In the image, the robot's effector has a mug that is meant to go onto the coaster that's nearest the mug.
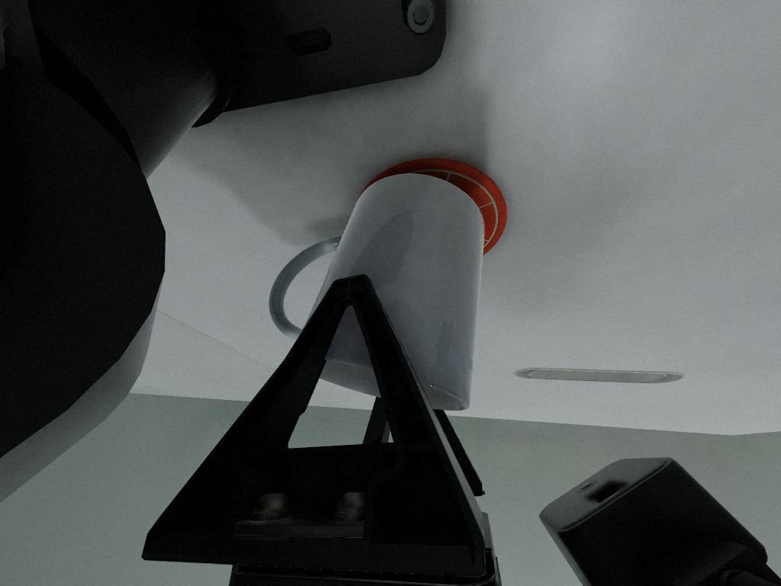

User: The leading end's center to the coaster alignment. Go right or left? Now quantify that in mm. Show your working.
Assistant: Leading end at [417, 227], coaster at [427, 229]
Gap along the axis ≈ 10.0 mm
Pushed straight on, it lands at [418, 215]
Its miss has a component of 9.4 px left
Scale that way ≈ 1.54 px/mm
Offset = 9.4 / 1.54 = 6.1 mm
Final answer: right, 6.1 mm

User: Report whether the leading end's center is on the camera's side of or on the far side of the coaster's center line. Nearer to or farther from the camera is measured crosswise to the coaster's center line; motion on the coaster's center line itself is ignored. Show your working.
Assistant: Leading end at [417, 227], coaster at [427, 229]
Gap along the axis ≈ 10.0 mm
Pushed straight on, it lands at [418, 215]
Its miss has a component of 14.3 px towards the camera
Scale that way ≈ 1.13 px/mm
Offset = 14.3 / 1.13 = 12.7 mm
Final answer: camera's side

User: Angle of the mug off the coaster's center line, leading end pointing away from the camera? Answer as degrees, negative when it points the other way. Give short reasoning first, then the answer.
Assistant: Leading end at [417, 227]
50 mm back along its center line: [400, 297]
If it were straight, that would be at [414, 297]
The difference has a component of 2.0 px away from the camera
At about 0.95 px/mm, that's 2.0 / 0.95 = 2.1 mm
Its back end leans asin(2.1 / 50) = 2° that way, so its leading end points towards the camera
Final answer: -2

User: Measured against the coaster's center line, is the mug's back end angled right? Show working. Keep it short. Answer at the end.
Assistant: Leading end at [417, 227]
50 mm back along its center line: [400, 297]
If it were straight, that would be at [414, 297]
The difference has a component of 14.5 px left
At about 1.9 px/mm, that's 14.5 / 1.9 = 7.6 mm
Its back end leans asin(7.6 / 50) = 9° that way, so its leading end points right
Final answer: no

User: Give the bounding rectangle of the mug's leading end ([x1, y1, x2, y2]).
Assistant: [357, 171, 484, 264]

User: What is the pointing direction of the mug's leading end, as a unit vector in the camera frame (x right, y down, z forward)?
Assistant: [0.24, -0.86, 0.45]

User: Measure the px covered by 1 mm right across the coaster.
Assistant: 1.5

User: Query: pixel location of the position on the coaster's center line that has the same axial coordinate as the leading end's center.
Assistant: [426, 241]
